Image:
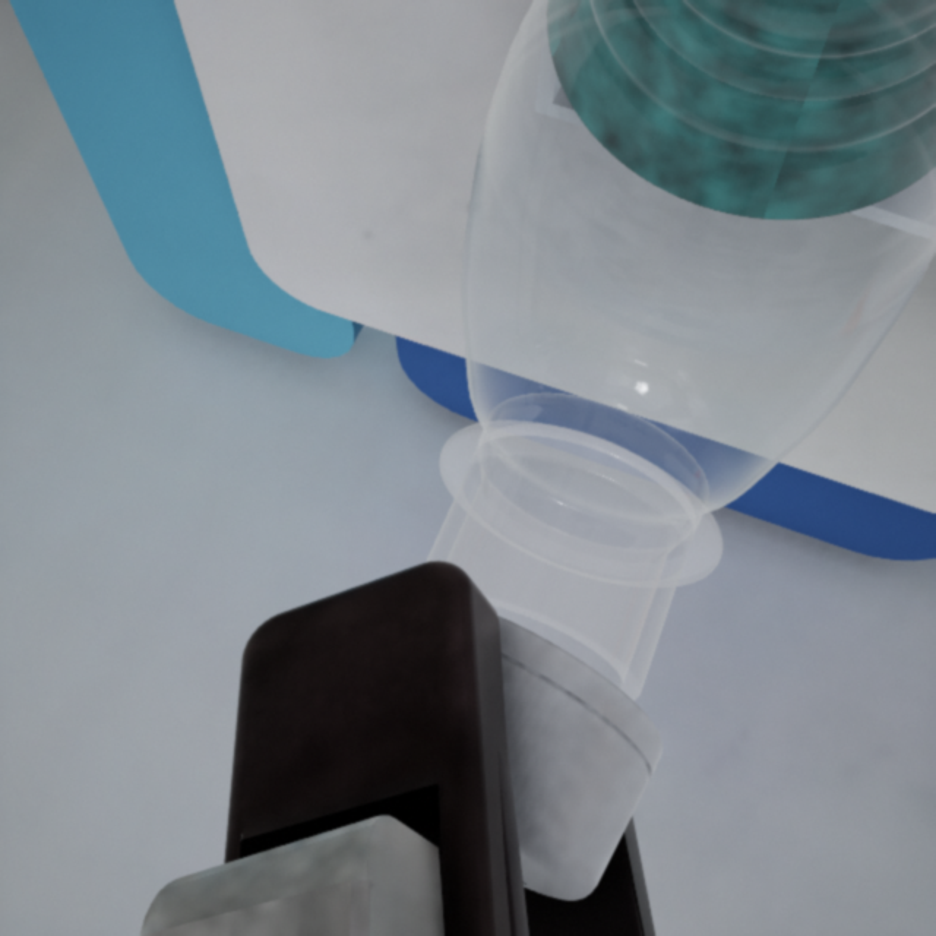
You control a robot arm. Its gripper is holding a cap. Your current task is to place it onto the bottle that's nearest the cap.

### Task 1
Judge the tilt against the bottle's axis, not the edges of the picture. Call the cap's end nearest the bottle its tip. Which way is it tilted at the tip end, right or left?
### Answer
right
